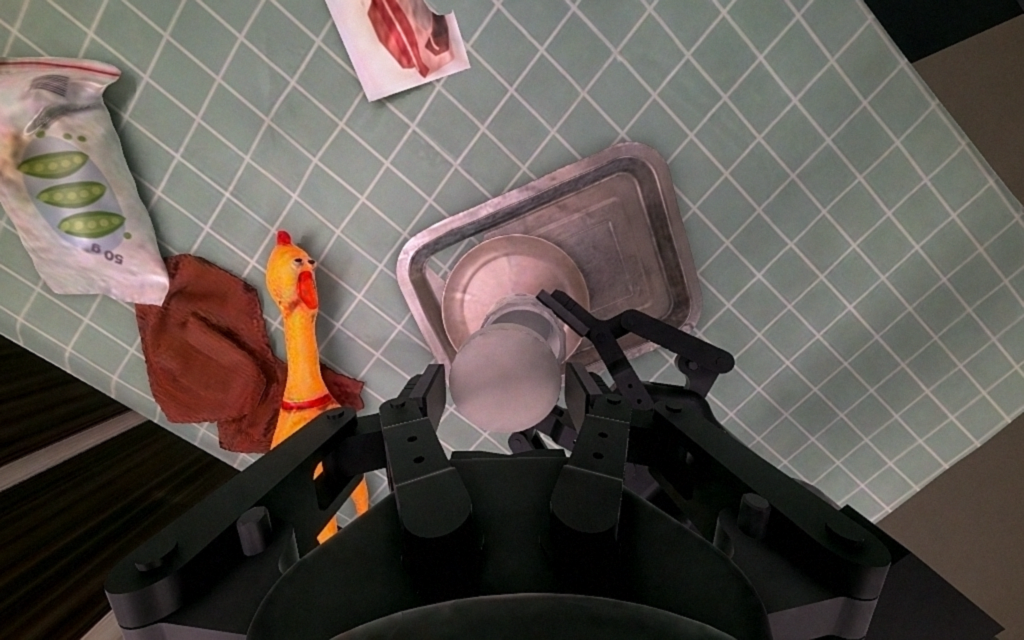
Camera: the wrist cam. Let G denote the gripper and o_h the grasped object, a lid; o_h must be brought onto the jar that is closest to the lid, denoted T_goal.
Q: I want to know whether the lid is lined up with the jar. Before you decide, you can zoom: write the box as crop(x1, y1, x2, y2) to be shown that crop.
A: crop(400, 260, 600, 460)
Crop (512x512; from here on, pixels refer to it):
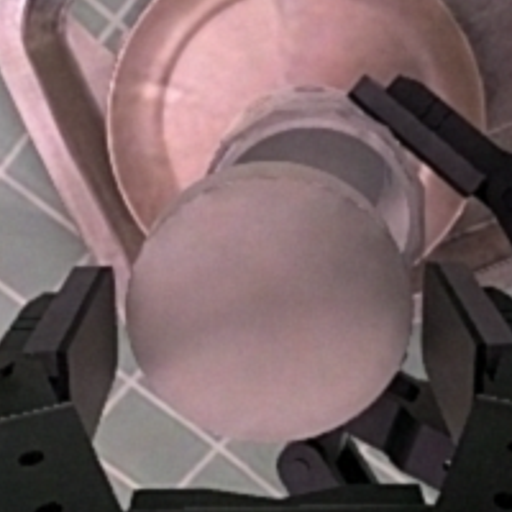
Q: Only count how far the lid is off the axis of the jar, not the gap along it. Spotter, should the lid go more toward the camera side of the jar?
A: Yes
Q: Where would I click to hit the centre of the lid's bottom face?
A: [278, 296]
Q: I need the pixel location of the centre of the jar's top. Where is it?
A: [310, 223]
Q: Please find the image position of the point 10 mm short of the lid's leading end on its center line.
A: [279, 318]
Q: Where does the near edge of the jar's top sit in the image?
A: [304, 117]
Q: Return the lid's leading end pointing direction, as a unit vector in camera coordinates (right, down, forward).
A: [-0.03, -0.24, 0.97]
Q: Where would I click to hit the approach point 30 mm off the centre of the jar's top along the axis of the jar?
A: [317, 277]
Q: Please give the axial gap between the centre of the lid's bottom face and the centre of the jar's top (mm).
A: 16 mm
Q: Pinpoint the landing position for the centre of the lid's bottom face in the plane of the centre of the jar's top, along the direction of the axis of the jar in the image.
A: [278, 266]
